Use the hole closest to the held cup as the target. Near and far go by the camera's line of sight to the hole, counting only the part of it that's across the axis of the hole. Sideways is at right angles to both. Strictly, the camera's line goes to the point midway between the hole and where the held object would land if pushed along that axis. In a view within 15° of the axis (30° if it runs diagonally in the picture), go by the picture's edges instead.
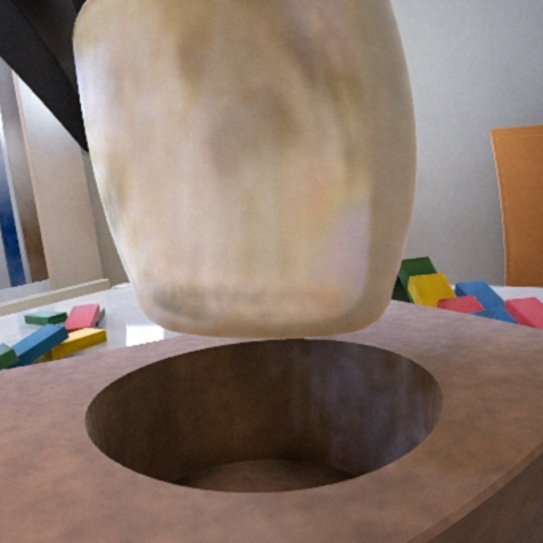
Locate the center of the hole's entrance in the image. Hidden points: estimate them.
[263, 389]

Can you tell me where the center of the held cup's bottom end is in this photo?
[263, 327]

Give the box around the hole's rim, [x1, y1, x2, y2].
[85, 338, 443, 492]

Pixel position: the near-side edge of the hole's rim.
[262, 492]

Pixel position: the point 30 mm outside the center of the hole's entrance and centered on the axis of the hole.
[243, 197]

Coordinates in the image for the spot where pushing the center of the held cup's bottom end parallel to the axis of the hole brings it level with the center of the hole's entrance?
[267, 381]

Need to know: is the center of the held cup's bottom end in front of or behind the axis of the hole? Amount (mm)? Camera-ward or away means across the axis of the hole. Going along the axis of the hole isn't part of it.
Behind, 3.2 mm

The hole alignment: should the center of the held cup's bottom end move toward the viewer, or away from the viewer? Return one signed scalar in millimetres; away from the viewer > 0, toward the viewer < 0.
-3.2

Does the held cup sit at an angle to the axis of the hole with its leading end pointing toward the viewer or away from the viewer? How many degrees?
Toward, 8 degrees

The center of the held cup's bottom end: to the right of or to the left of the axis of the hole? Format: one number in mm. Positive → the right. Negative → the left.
0.7

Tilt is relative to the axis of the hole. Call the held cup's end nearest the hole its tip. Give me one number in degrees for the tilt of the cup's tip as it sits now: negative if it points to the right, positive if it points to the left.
+5°

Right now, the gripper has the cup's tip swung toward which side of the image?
Left

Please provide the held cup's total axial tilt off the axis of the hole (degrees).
9 degrees
